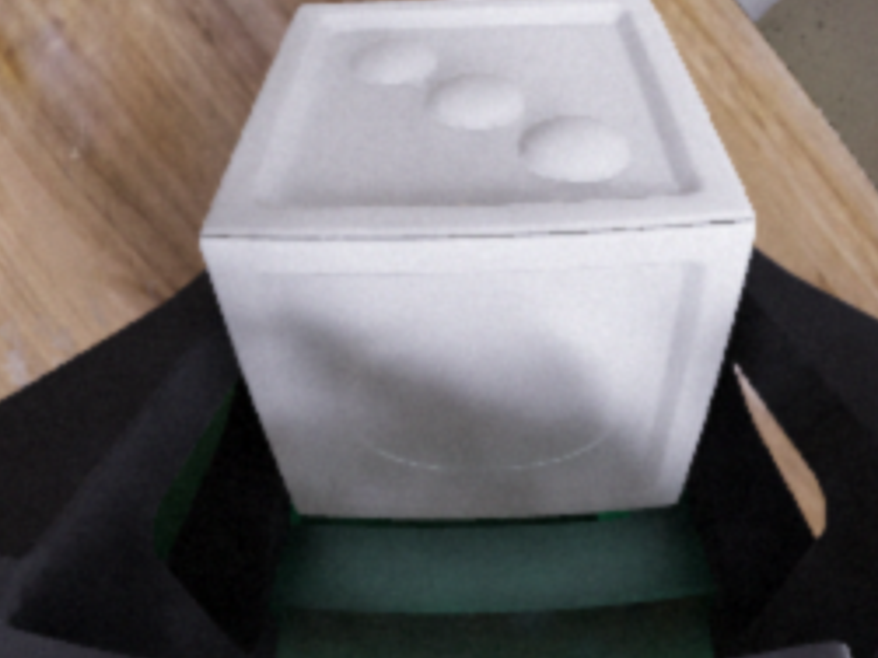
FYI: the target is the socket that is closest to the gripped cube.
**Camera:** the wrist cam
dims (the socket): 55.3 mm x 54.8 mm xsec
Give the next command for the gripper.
Tilt the gripped cube's back end 8° away from the camera, pivoting on its leading end. Move the gripped cube 7.6 mm left and 0.7 mm away from the camera. Then guide it straight in.
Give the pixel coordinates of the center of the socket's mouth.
[437, 392]
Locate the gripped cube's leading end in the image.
[484, 375]
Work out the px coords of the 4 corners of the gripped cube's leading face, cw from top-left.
[339, 264], [624, 256], [679, 507], [295, 517]
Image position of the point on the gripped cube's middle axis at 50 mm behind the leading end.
[475, 111]
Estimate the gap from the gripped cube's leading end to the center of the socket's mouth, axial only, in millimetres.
3.8 mm
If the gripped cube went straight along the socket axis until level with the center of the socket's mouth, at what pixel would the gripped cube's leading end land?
[485, 392]
